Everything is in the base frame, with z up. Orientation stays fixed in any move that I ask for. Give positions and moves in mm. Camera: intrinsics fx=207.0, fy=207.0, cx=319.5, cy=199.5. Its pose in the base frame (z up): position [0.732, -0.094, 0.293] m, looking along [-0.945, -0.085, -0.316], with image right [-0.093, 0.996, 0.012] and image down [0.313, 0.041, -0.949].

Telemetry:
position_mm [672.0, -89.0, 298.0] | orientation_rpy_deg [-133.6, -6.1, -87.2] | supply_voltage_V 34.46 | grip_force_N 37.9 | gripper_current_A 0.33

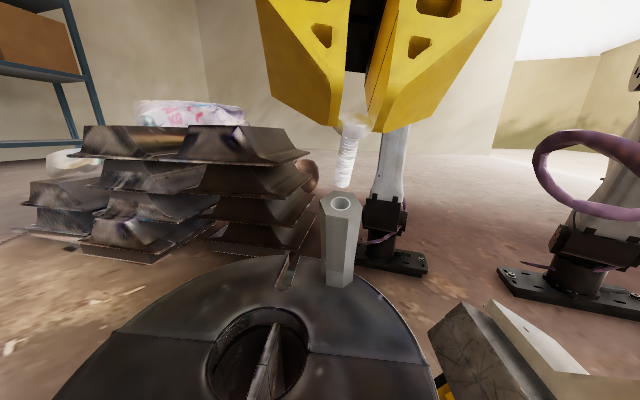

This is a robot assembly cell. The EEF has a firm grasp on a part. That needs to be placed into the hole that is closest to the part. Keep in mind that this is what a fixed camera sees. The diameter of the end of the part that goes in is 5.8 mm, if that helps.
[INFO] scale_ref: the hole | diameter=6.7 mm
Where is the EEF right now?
[672.0, -89.0, 298.0]
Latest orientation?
[-133.6, -6.1, -87.2]
